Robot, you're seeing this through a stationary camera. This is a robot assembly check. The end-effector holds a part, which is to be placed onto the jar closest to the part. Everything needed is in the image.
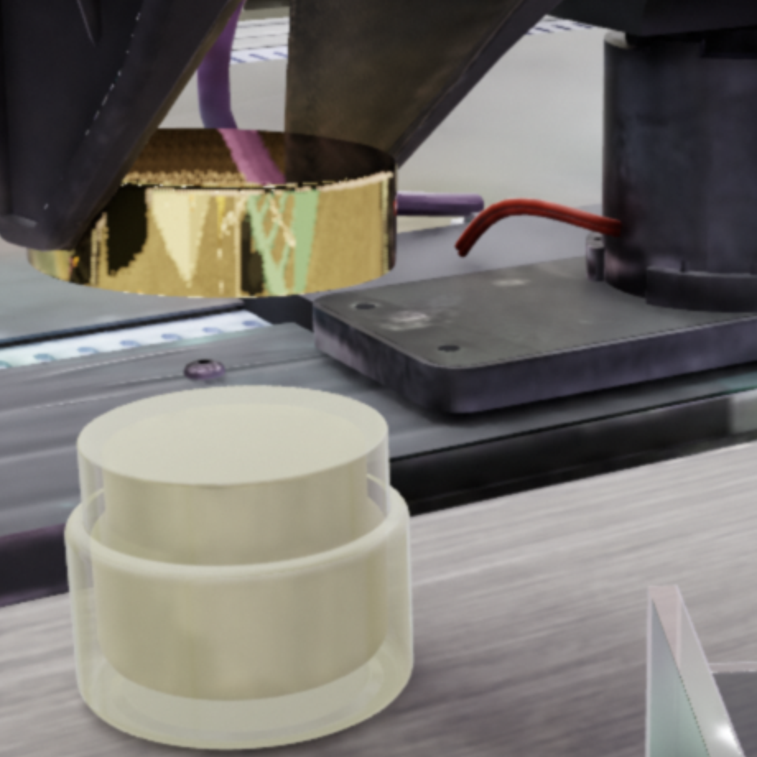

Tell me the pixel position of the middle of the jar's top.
(233, 430)
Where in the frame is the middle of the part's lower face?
(213, 257)
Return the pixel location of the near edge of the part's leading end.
(215, 298)
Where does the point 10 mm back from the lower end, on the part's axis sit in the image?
(213, 192)
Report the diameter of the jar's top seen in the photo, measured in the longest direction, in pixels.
313
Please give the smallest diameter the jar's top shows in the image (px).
98
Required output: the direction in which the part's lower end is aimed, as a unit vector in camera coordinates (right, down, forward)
[-0.04, 0.95, 0.31]
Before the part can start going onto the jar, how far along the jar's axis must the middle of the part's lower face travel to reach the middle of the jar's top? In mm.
27 mm
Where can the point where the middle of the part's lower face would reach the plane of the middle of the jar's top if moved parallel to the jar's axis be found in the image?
(223, 428)
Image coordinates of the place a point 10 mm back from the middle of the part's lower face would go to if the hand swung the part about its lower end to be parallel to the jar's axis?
(209, 192)
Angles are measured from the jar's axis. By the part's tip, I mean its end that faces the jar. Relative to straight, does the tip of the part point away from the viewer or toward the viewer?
toward
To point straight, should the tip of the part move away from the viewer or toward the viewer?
away
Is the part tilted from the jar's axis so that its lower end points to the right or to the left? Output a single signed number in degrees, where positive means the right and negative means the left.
-3
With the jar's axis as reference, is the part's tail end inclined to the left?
no
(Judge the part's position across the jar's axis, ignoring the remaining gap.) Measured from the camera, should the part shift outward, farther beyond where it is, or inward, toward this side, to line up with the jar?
Inward
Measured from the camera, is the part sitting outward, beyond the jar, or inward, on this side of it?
Outward
